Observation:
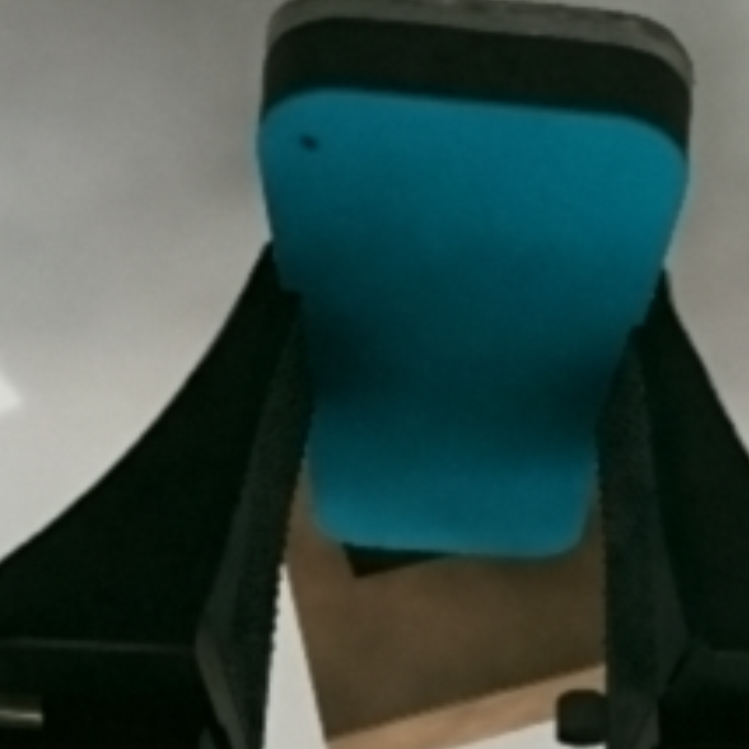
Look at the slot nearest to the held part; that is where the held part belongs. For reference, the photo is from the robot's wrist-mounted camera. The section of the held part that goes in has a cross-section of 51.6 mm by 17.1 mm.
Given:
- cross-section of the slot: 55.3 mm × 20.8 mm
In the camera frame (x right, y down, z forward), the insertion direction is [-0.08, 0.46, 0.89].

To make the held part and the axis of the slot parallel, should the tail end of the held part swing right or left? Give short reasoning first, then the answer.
Leading end at (449, 514)
50 mm back along its center line: (460, 365)
If it were straight, that would be at (451, 372)
The difference has a component of 9.3 px right
At about 6.45 px/mm, that's 9.3 / 6.45 = 1.4 mm
Its tail end leans asin(1.4 / 50) = 2° that way, so its leading end points left
=> Left
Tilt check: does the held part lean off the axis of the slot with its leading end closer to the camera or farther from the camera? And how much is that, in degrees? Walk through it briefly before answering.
Leading end at (449, 514)
50 mm back along its center line: (460, 365)
If it were straight, that would be at (451, 372)
The difference has a component of 7.5 px farther from the camera
At about 5.4 px/mm, that's 7.5 / 5.4 = 1.4 mm
Its tail end leans asin(1.4 / 50) = 2° that way, so its leading end points closer to the camera
=> Closer, 2°
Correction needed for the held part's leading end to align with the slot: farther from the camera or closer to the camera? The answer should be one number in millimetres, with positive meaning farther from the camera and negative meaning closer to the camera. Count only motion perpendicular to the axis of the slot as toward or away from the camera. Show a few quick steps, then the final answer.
Leading end at (449, 514), slot at (462, 507)
Gap along the axis ≈ 20.9 mm
Pushed straight in, it lands at (449, 557)
Its miss has a component of 50.8 px closer to the camera
Scale that way ≈ 4.24 px/mm
Offset = 50.8 / 4.24 = 12.0 mm
=> 12.0
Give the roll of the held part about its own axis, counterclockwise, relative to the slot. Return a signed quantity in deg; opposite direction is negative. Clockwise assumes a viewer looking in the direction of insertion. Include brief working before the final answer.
Across its leading end, its midline runs from (355, 508) to (543, 520)
Matched to the slot, that would run from (357, 535) to (538, 494)
So it's rolled about 18° clockwise
=> -18
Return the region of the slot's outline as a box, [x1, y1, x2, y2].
[325, 440, 588, 573]
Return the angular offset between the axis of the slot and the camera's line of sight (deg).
26°
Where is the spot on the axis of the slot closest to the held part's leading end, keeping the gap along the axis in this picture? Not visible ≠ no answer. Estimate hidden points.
(463, 460)
